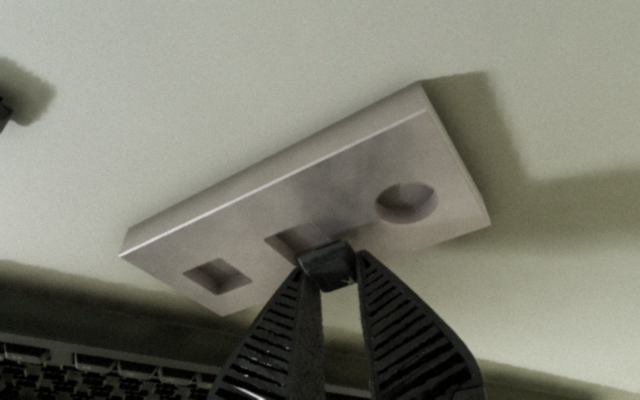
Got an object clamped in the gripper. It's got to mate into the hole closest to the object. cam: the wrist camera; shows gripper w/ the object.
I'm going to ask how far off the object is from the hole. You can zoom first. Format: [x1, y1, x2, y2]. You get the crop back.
[200, 150, 440, 390]
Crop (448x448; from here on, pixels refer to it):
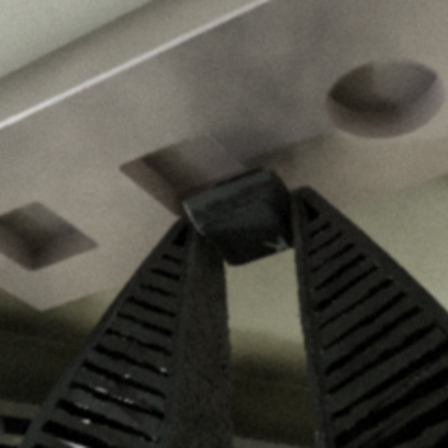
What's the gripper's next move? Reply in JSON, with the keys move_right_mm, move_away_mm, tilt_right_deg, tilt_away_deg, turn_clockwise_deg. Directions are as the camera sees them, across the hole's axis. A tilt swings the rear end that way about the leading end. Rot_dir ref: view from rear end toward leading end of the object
{"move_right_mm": -10.8, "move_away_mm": -0.6, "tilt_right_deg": 1, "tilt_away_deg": 8, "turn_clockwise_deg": -4}
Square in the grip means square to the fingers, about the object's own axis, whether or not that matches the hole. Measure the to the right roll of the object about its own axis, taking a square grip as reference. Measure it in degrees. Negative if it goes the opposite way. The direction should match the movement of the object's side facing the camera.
-9.3
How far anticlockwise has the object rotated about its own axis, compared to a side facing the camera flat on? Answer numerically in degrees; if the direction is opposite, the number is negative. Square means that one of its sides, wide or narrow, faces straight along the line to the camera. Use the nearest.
+27.3
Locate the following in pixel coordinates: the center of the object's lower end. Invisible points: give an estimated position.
(249, 192)
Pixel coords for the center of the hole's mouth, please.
(190, 176)
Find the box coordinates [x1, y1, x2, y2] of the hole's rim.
[115, 129, 263, 218]
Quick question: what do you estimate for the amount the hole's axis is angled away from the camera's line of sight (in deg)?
53.7°
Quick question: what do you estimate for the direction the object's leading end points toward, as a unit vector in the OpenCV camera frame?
[0.01, -0.64, 0.77]
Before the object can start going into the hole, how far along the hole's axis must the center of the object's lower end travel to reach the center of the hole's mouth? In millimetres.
3.1 mm
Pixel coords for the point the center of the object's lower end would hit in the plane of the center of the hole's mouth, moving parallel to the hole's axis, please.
(249, 179)
